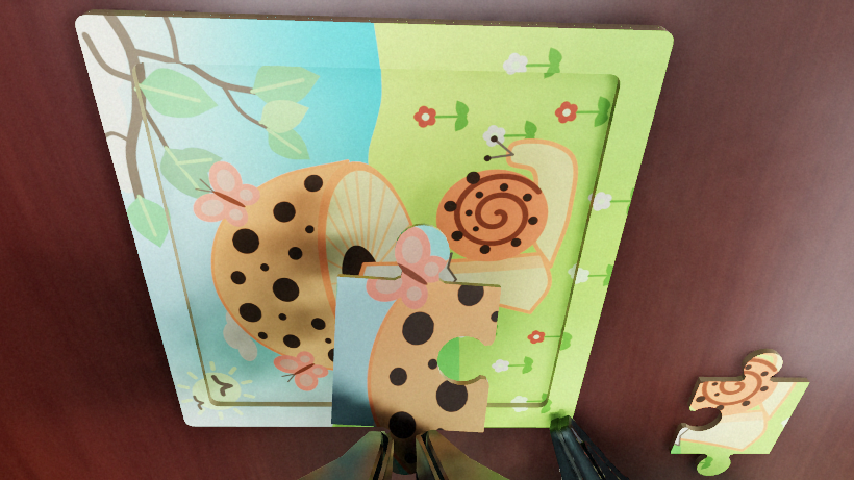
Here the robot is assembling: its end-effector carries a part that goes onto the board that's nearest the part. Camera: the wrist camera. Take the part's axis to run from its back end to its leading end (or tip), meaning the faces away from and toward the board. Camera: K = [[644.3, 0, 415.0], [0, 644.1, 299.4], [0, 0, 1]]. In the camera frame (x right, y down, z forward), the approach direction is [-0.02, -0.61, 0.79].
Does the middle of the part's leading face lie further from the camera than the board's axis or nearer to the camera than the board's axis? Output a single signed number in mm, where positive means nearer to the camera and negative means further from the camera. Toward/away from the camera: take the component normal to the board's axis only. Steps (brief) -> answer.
Leading end at (413, 354), board at (380, 265)
Gap along the axis ≈ 41.0 mm
Pushed straight on, it lands at (410, 264)
Its miss has a component of 0.6 px nearer to the camera
Scale that way ≈ 2.65 px/mm
Offset = 0.6 / 2.65 = 0.2 mm
Answer: 0.2

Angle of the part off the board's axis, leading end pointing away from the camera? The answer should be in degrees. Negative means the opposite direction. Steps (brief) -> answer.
If it were straight, the part would be seen about 43° from end-on
It's seen about 23° from end-on
Its back end leans 43 - 23 = 20° nearer to the camera, so its leading end points further from the camera
Answer: 20

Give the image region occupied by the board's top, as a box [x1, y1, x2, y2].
[131, 57, 621, 403]

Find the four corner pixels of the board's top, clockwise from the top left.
(131, 57), (621, 69), (546, 403), (211, 402)

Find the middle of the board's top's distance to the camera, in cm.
20.1 cm

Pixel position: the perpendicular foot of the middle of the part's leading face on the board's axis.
(377, 354)
